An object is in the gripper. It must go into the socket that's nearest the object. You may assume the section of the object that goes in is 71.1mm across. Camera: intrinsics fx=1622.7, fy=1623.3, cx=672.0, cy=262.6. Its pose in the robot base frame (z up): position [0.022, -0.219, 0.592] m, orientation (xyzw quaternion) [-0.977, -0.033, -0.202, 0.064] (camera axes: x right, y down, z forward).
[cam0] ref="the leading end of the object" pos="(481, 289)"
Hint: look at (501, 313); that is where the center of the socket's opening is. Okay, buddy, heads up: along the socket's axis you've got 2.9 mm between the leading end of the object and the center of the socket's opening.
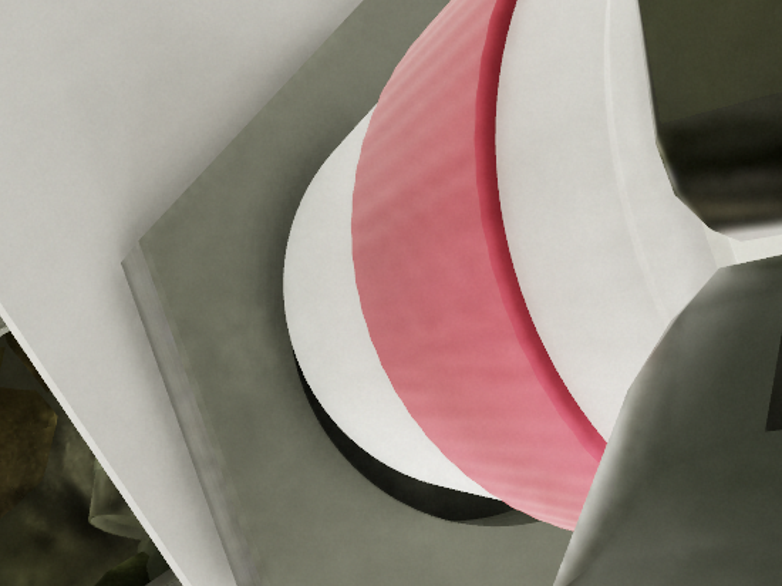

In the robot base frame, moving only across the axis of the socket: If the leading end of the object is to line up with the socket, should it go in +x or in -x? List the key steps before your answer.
Move down in the image ≈ 5.0 mm, along [0.35, -0.94, 0.00]
Move away from the camera ≈ 3.2 mm, along [0.94, 0.35, 0.00]
x: 5.0 × 0.35 + 3.2 × 0.94 = 4.8 mm
=> +x
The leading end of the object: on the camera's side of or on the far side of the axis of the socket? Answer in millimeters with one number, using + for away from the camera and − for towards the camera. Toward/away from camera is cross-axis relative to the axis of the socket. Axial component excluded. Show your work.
Leading end at (481, 289), socket at (501, 313)
Gap along the axis ≈ 2.9 mm
Pushed straight in, it lands at (476, 290)
Its miss has a component of 17.8 px towards the camera
Scale that way ≈ 5.58 px/mm
Offset = 17.8 / 5.58 = 3.2 mm
=> -3.2
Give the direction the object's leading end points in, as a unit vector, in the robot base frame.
[-0.05, -0.01, -1.00]
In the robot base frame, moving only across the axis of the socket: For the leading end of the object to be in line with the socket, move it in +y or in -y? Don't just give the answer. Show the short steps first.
Move down in the image ≈ 5.0 mm, along [0.35, -0.94, 0.00]
Move away from the camera ≈ 3.2 mm, along [0.94, 0.35, 0.00]
y: 5.0 × -0.94 + 3.2 × 0.35 = -3.6 mm
=> -y
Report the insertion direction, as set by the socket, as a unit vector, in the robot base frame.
[0.00, 0.00, -1.00]
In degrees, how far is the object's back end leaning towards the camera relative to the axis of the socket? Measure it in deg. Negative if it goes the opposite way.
-3
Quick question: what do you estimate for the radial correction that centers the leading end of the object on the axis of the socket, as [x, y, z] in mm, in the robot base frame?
[4.7, -3.5, 0.0]
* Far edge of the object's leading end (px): (651, 238)
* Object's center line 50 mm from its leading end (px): (599, 252)
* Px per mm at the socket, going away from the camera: 5.6
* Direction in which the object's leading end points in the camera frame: [-0.44, 0.12, 0.89]
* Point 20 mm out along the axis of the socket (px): (539, 303)
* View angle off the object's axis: 20°
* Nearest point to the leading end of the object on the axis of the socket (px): (507, 312)
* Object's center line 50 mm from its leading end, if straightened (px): (584, 255)
